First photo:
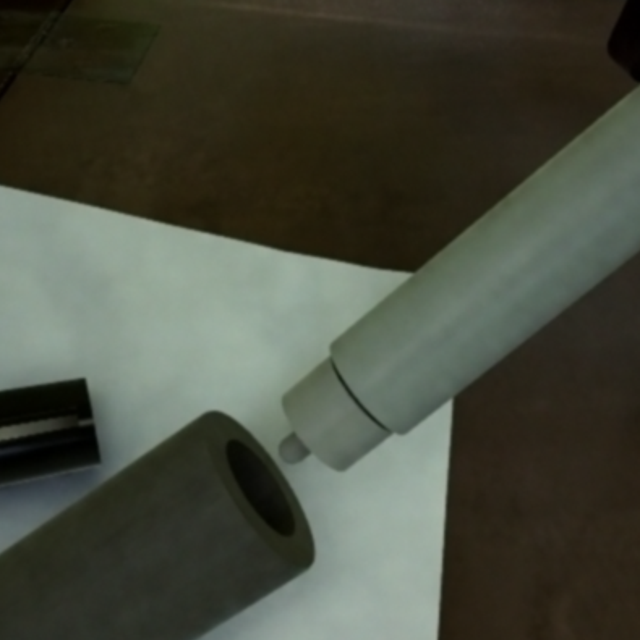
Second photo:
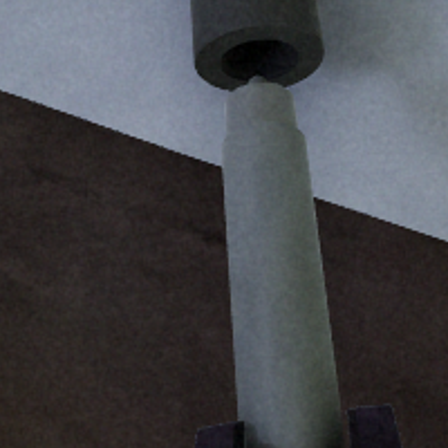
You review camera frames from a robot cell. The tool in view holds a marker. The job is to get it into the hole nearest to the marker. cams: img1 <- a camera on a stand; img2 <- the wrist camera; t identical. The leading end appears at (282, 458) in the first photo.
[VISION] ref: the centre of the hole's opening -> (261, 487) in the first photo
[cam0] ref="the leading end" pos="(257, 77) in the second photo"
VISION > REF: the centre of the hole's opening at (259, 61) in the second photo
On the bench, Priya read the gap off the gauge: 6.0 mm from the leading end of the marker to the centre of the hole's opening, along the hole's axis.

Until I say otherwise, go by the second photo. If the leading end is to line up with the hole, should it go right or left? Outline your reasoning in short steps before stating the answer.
Leading end at (257, 77), hole at (259, 61)
Gap along the axis ≈ 6.0 mm
Pushed straight in, it lands at (254, 52)
Its miss has a component of 4.2 px left
Scale that way ≈ 4.86 px/mm
Offset = 4.2 / 4.86 = 0.9 mm
Answer: right
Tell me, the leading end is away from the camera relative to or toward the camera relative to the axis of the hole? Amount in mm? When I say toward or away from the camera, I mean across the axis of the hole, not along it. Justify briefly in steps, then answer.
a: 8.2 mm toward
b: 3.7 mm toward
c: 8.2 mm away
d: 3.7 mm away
The second photo: leading end at (257, 77), hole at (259, 61)
The first photo: leading end at (282, 458), hole at (261, 487)
Let g be the gap along the axis, d the offset away from the second photo's camera, and s the offset to the right in the second photo
s ≈ -0.9 mm
In the second photo it looks 3.2 mm out along the axis: 0.86 g + 0.51 d = 3.2
In the first photo it looks -1.8 mm across the axis (down is positive): 0.67 d - 0.75 s = -1.8
Solving: g = 5.9 mm, d = -3.7 mm
Answer: b
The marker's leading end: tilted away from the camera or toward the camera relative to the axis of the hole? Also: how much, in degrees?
away, 8°
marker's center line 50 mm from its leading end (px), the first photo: (573, 224)
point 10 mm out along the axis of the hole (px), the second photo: (264, 103)
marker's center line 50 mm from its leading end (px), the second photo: (279, 321)
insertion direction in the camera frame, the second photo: [-0.11, -0.82, 0.56]
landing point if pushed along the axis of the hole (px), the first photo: (248, 480)
